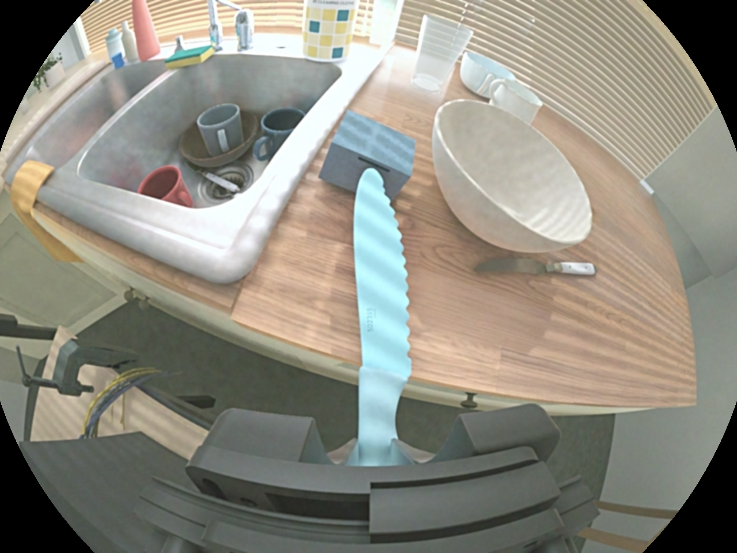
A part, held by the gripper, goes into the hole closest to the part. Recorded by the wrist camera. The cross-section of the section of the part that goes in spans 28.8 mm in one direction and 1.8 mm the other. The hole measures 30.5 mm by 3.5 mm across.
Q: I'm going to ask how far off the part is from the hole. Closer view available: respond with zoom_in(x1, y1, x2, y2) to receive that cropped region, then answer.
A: zoom_in(280, 140, 430, 290)
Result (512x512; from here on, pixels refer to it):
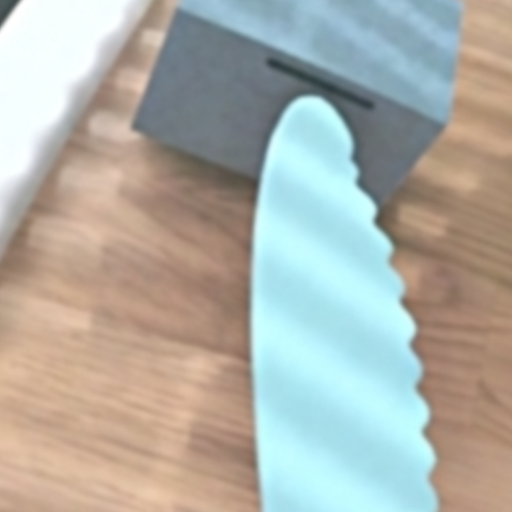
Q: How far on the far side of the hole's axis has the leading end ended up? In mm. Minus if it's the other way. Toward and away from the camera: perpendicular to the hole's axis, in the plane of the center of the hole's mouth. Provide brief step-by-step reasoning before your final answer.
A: Leading end at [314, 98], hole at [321, 84]
Gap along the axis ≈ 5.8 mm
Pushed straight in, it lands at [318, 84]
Its miss has a component of 0.6 px away from the camera
Scale that way ≈ 2.89 px/mm
Offset = 0.6 / 2.89 = 0.2 mm
So: +0.2
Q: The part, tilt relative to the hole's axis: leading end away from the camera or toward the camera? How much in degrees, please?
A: 2° toward
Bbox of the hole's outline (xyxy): [265, 58, 374, 109]
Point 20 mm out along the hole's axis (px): [306, 137]
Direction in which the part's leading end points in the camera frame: [-0.02, -0.93, 0.36]
